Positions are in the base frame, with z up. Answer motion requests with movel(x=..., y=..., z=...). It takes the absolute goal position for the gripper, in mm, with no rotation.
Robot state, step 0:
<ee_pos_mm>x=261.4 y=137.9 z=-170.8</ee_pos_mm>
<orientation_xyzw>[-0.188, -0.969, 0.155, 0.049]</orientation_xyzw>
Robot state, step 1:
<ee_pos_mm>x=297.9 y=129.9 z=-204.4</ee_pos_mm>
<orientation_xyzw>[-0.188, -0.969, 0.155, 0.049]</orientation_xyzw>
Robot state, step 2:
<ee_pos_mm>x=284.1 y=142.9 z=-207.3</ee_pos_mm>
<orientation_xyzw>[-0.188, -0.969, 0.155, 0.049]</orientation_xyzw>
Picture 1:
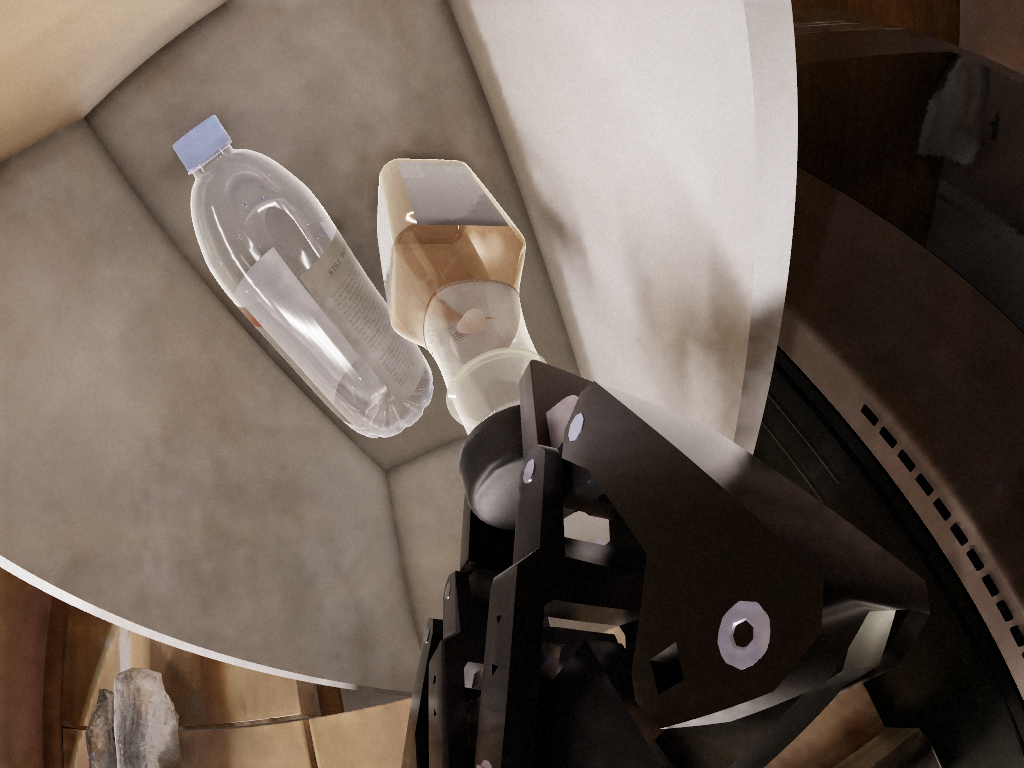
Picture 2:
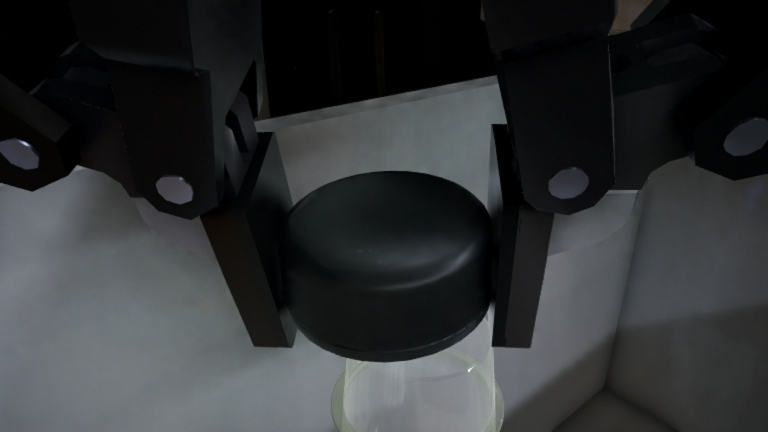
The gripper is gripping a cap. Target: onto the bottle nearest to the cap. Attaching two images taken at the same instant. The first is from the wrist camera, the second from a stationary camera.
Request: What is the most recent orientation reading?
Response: [-0.188, -0.969, 0.155, 0.049]

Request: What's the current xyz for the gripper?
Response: x=284.1 y=142.9 z=-207.3

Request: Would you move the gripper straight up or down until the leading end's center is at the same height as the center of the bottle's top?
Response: movel(x=284.1, y=142.9, z=-221.4)

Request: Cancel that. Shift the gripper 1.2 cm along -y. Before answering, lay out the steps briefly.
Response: Now at x=284.1 y=142.9 z=-207.3
Move by x=0.0 y=-12.0 z=0.0
x: 284.1 + 0.0 = 284.1
y: 142.9 - 12.0 = 130.9
z: -207.3 + 0.0 = -207.3
Answer: movel(x=284.1, y=130.9, z=-207.3)
